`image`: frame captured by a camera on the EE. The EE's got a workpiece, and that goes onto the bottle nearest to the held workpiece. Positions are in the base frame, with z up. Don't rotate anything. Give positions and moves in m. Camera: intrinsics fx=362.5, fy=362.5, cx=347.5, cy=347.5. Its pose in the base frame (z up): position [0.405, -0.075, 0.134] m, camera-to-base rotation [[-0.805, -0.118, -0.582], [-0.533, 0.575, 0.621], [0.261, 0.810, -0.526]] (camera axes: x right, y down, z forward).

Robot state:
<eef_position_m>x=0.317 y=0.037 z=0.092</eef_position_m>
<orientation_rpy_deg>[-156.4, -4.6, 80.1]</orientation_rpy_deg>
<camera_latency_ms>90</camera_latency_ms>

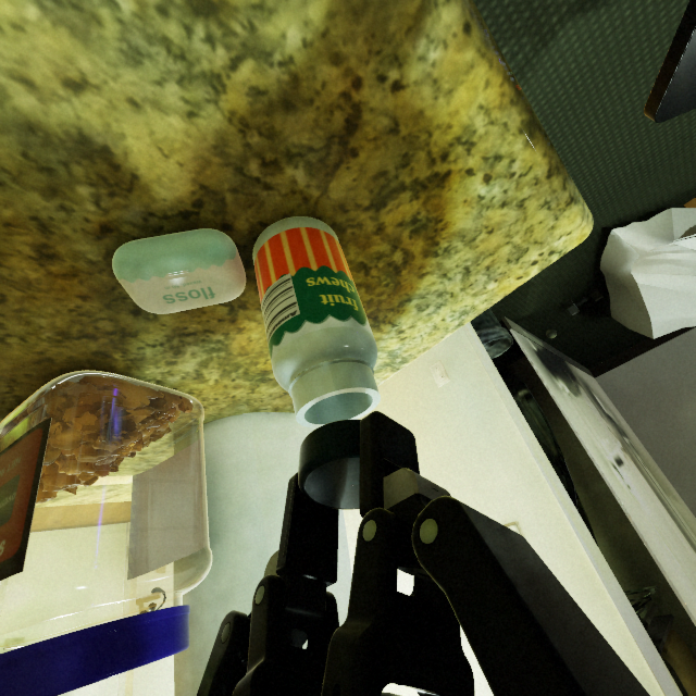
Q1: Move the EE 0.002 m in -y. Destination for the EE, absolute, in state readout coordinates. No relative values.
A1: x=0.317 y=0.035 z=0.092
